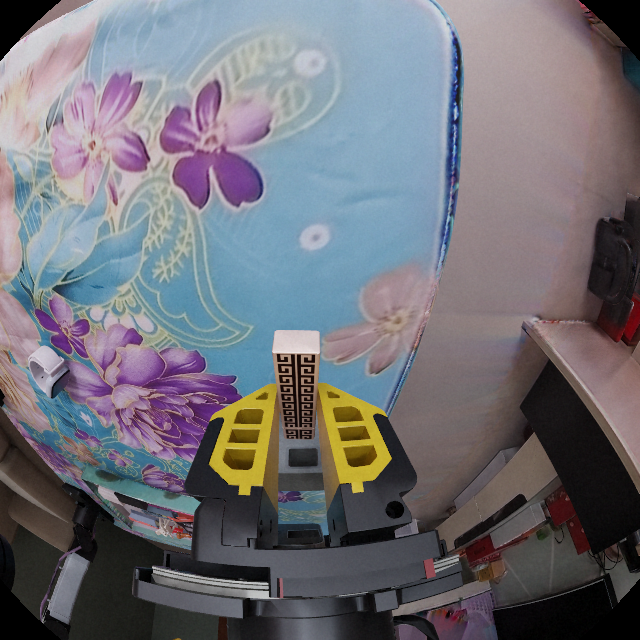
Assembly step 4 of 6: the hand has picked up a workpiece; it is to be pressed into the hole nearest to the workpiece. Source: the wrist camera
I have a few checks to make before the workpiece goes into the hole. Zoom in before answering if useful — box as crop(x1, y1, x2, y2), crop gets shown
crop(180, 300, 380, 500)
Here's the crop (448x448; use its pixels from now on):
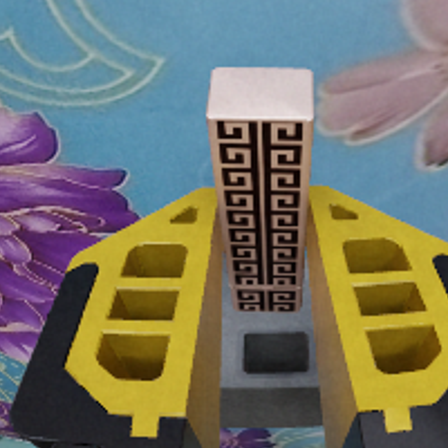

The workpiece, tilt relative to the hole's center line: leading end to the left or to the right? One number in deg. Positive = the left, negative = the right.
0

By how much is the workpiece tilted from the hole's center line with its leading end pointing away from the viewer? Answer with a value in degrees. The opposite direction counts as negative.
10

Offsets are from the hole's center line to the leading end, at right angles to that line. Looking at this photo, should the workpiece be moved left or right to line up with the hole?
It should be moved right.

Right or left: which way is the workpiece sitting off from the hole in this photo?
left

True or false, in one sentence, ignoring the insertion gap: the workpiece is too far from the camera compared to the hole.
False, it is not too far from the camera.

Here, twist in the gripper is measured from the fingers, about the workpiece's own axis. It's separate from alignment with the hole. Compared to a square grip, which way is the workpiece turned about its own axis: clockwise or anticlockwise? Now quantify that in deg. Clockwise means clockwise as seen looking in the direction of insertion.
3° clockwise
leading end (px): (266, 293)
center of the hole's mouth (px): (276, 352)
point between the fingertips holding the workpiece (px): (263, 199)
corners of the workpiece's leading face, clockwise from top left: (235, 272), (299, 274), (299, 314), (232, 313)
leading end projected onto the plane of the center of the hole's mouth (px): (271, 371)
